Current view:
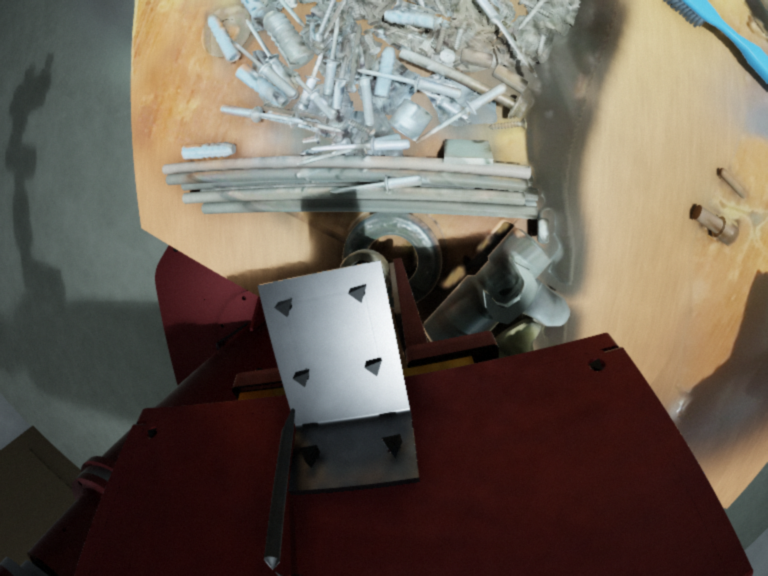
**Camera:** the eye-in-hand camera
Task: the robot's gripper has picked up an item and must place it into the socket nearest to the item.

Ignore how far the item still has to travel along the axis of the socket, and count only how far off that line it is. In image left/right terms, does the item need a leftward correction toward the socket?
No
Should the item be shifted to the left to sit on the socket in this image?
No
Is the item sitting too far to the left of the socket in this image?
Yes
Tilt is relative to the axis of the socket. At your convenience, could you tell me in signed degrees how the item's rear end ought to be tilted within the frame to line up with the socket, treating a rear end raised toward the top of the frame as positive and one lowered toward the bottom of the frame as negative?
-8°
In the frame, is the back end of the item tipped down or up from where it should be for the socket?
up
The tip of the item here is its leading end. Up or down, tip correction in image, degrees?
Up 8°
